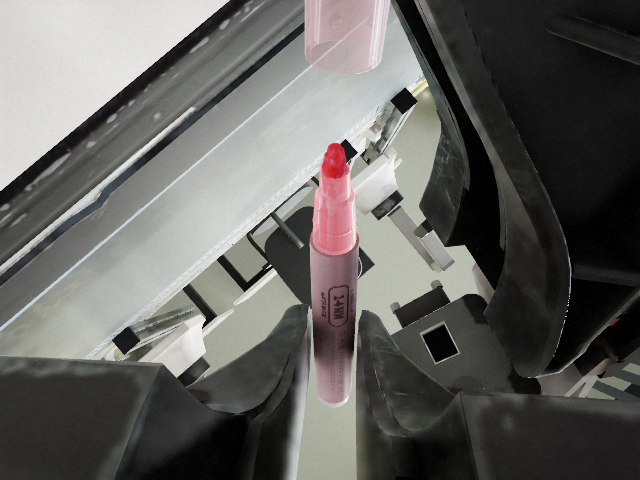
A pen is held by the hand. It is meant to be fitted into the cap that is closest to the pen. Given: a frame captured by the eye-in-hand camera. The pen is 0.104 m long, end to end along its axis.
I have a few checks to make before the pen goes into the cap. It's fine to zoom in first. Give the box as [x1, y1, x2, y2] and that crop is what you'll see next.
[180, 0, 490, 310]
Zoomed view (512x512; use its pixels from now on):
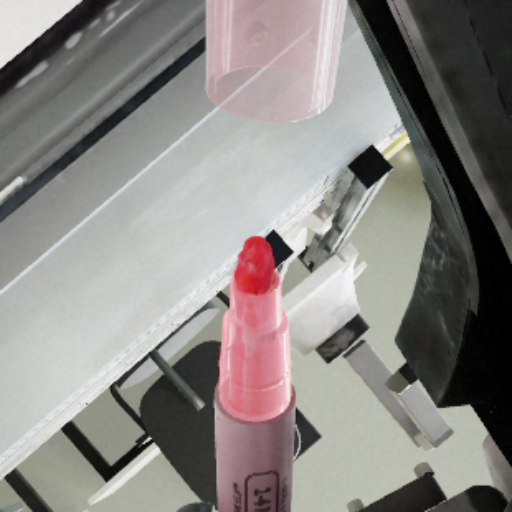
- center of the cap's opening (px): [269, 91]
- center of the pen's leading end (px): [257, 237]
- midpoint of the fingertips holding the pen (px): [253, 510]
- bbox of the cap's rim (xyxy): [214, 66, 323, 118]
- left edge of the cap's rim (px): [214, 87]
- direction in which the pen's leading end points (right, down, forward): [-0.02, -0.68, -0.74]
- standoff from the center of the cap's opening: 16 mm
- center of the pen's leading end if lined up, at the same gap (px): [258, 229]
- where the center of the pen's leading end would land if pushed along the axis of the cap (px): [267, 99]
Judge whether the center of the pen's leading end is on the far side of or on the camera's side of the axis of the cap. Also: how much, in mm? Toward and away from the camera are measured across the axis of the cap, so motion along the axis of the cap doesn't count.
camera's side, 2 mm
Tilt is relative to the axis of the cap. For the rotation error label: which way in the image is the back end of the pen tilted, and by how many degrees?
Right, 3°
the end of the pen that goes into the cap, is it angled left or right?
left
